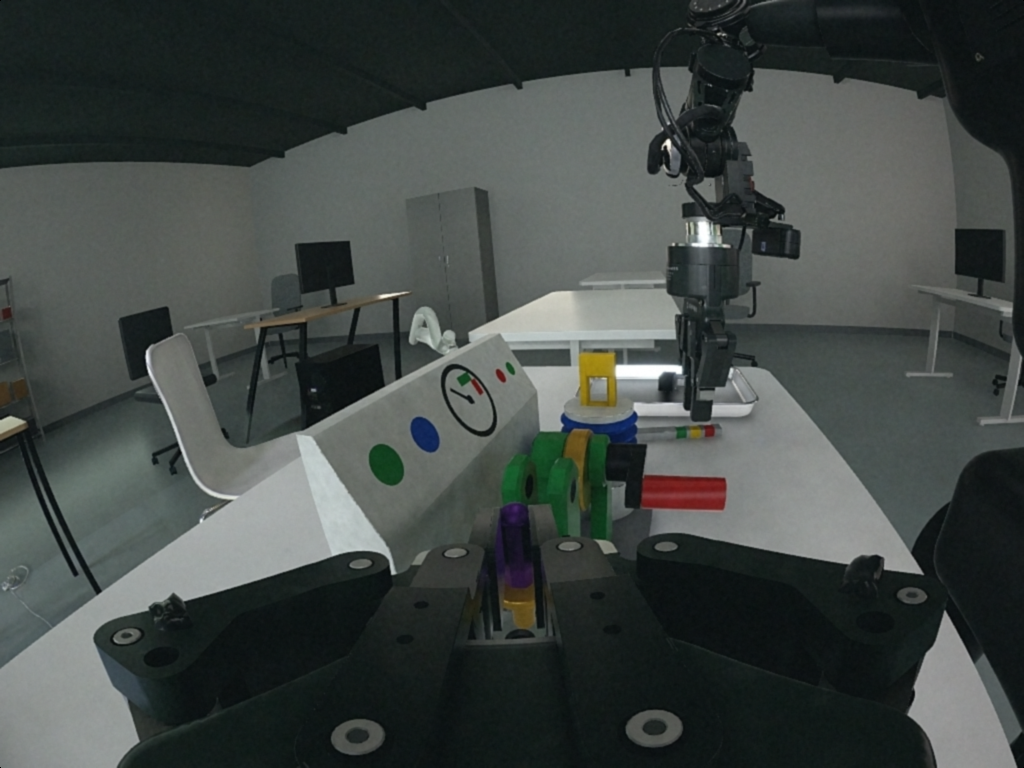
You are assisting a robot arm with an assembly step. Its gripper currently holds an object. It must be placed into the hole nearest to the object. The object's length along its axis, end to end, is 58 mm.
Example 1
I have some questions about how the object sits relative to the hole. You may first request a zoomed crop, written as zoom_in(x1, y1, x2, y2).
zoom_in(440, 510, 600, 670)
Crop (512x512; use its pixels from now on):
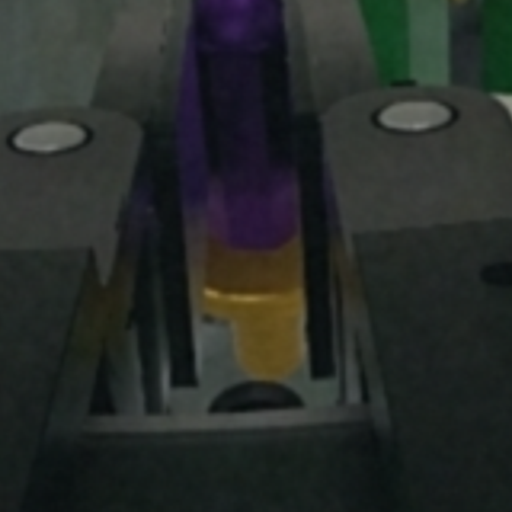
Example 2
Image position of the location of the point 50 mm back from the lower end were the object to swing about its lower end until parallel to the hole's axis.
(236, 22)
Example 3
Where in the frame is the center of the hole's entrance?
(256, 416)
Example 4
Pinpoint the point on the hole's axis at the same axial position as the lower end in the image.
(247, 340)
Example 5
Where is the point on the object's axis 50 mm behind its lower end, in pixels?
(242, 54)
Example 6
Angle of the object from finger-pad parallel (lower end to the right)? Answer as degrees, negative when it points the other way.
1
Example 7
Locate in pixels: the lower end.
(272, 366)
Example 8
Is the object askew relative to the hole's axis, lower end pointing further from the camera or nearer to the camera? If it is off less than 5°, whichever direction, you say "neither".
Further
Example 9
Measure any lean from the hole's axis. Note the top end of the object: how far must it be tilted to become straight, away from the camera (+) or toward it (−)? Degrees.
6°
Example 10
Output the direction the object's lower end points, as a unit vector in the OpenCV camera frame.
[0.07, 0.92, 0.38]
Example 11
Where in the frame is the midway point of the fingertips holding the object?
(244, 87)
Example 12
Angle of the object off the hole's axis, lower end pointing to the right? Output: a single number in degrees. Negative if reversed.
0
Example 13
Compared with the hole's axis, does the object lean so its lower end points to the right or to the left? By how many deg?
0°
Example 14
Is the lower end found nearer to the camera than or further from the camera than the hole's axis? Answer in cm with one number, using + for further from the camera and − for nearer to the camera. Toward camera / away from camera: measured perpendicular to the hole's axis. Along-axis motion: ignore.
-0.5
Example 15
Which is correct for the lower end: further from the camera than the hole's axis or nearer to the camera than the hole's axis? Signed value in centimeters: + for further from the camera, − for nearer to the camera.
-0.5
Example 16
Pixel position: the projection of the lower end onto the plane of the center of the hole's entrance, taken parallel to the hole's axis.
(280, 441)
